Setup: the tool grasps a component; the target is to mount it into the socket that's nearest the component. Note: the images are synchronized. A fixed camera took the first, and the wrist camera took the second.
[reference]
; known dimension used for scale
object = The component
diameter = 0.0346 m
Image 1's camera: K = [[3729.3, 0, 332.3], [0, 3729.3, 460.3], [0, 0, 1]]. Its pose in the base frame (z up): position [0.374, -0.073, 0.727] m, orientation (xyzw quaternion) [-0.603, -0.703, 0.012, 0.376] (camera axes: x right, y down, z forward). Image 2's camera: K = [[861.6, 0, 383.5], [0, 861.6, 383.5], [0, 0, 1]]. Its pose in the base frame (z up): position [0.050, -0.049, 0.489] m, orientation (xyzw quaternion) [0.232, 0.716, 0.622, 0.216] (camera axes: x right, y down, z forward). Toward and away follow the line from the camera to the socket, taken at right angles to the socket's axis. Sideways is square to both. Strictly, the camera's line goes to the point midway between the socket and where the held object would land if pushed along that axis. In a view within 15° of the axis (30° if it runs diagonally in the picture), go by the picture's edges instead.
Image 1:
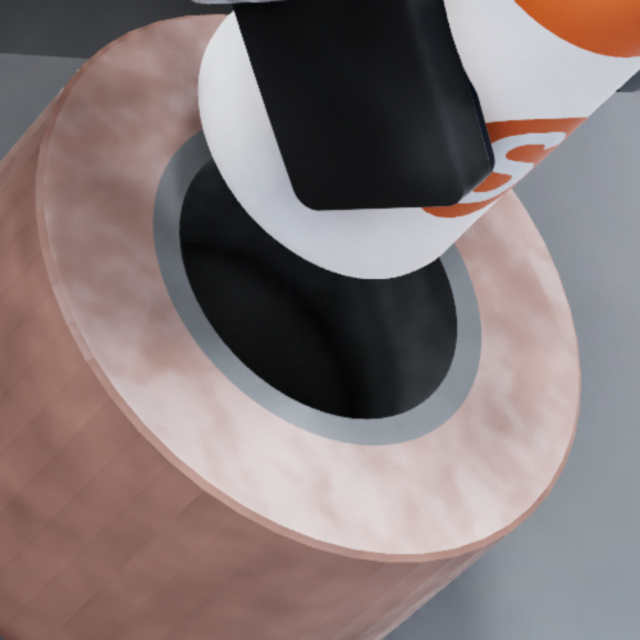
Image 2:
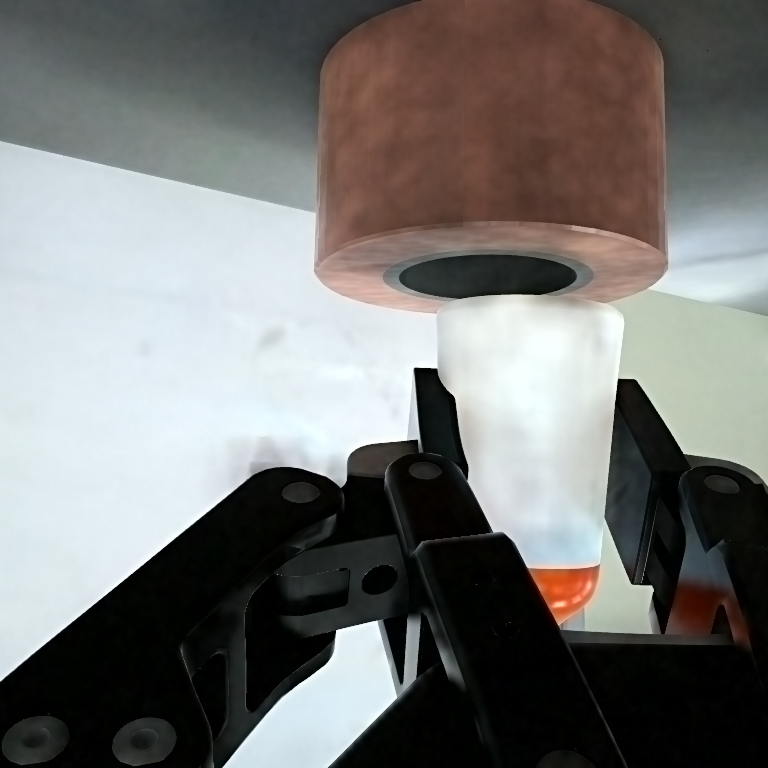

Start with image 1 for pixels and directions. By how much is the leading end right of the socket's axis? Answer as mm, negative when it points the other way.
-10
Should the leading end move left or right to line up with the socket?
right
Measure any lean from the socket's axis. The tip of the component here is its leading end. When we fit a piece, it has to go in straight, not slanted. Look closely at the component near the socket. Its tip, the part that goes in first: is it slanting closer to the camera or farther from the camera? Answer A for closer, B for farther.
B
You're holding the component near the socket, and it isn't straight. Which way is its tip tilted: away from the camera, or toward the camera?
away
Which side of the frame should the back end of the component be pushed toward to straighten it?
Left
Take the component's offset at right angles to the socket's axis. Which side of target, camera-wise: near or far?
Far.
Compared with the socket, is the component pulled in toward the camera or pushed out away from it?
Pushed out
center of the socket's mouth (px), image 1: (320, 277)
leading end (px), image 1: (325, 143)
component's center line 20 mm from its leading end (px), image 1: (430, 54)
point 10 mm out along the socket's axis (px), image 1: (368, 230)
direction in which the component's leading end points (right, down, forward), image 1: [-0.55, 0.40, 0.73]
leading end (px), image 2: (528, 308)
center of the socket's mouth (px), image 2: (486, 279)
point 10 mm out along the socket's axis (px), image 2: (486, 328)
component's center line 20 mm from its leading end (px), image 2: (524, 414)
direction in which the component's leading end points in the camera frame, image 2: [0.05, -1.00, 0.06]
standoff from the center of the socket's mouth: 8 mm
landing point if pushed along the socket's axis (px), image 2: (528, 266)
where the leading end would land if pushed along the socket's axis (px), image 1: (288, 182)
